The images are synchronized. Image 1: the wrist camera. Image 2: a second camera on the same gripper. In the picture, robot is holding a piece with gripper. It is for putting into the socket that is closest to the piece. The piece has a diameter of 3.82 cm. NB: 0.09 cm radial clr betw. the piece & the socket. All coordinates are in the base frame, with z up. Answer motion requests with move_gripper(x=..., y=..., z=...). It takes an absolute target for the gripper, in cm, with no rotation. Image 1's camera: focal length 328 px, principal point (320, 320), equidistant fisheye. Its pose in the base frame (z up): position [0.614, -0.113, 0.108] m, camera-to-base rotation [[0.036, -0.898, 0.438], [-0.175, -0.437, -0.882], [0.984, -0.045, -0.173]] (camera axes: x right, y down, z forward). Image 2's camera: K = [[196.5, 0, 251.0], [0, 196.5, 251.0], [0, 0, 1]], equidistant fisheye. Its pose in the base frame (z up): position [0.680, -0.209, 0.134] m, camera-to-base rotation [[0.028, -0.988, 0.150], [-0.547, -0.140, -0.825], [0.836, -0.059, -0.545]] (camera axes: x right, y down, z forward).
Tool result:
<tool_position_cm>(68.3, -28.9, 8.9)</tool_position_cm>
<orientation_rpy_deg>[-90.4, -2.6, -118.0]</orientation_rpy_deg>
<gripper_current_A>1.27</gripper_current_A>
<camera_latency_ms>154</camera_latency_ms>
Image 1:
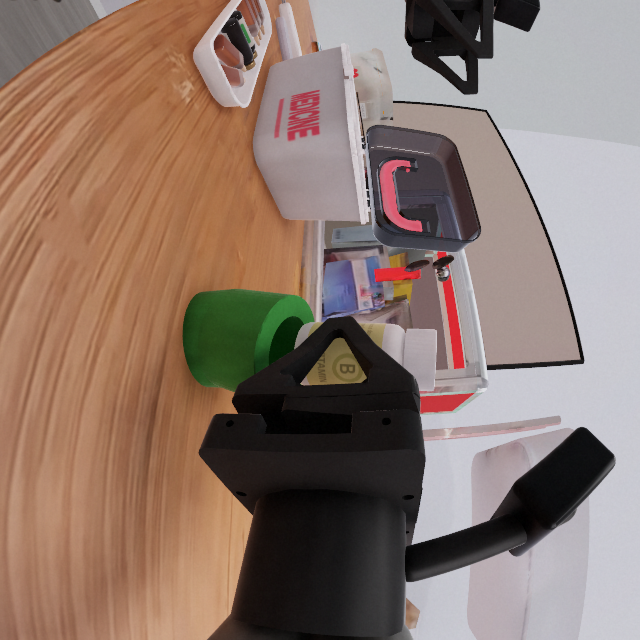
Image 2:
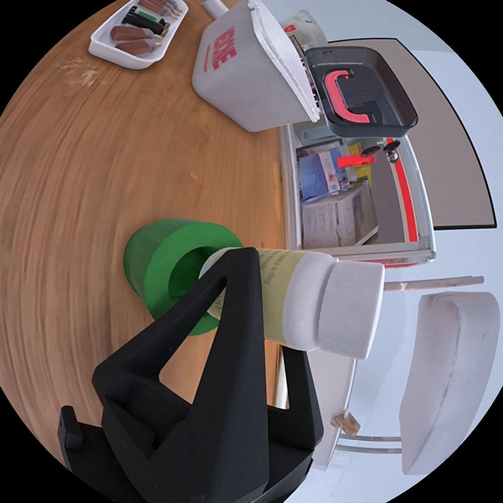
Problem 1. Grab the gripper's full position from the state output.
(68.3, -28.9, 8.9)
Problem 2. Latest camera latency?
154 ms
